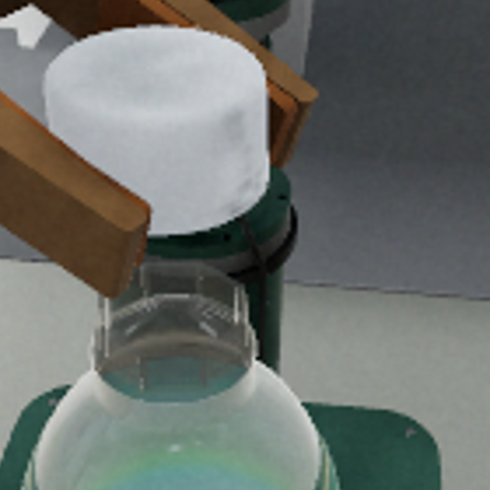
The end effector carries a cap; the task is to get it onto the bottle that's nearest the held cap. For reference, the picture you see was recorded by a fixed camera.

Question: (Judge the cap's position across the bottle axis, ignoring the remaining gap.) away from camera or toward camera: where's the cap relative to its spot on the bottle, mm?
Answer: away from camera, 5 mm

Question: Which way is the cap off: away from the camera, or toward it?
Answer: away

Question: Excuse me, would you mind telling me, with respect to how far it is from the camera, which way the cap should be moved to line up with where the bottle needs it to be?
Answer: Nearer the camera
